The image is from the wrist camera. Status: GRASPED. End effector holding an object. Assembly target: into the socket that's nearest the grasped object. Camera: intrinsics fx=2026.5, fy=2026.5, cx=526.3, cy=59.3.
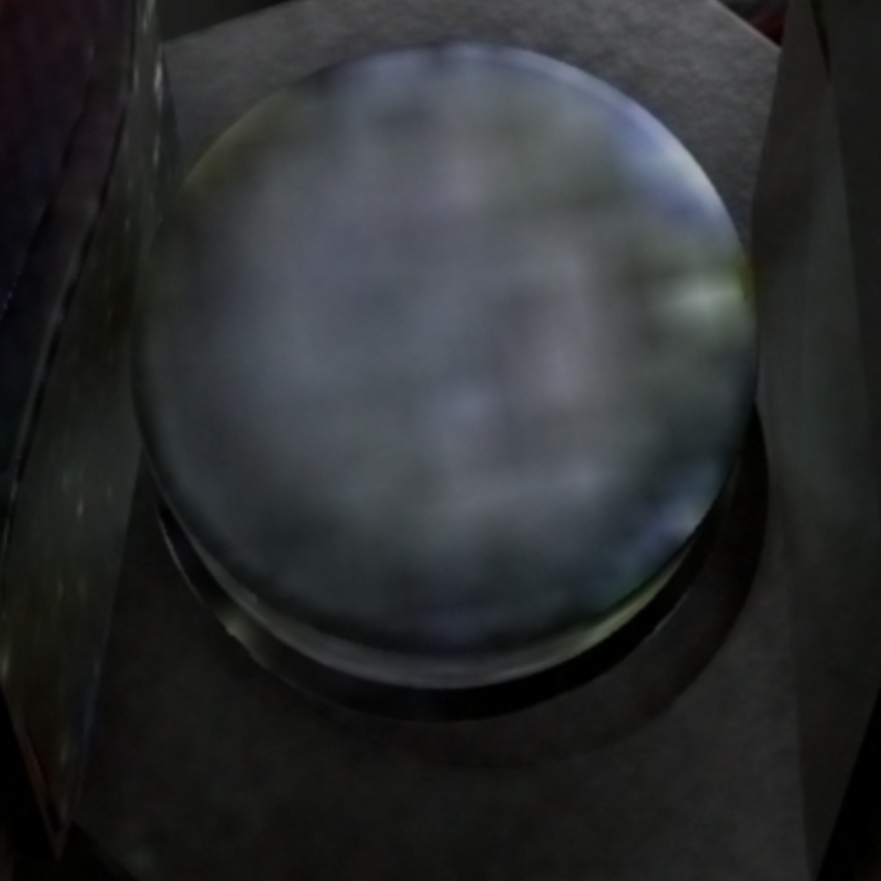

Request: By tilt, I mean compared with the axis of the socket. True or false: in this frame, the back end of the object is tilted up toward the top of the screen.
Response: True
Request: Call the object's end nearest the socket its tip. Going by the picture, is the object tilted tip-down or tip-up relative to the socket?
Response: tip-down
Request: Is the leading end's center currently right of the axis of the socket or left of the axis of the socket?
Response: Left
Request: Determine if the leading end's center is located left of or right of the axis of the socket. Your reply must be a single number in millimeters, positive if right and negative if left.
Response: -2.9
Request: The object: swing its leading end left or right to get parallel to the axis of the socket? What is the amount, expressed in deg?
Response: 0°
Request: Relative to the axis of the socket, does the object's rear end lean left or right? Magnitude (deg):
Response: 0°
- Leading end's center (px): (445, 416)
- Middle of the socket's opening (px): (495, 443)
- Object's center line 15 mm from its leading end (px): (443, 344)
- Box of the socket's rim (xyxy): [192, 158, 794, 761]
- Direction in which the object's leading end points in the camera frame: [-0.03, 0.39, 0.92]
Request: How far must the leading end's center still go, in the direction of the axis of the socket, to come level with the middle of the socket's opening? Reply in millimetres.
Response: Hard to tell from nearly end-on: probably 1 to 14 mm. A side view would settle it.
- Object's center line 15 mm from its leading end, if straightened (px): (444, 352)
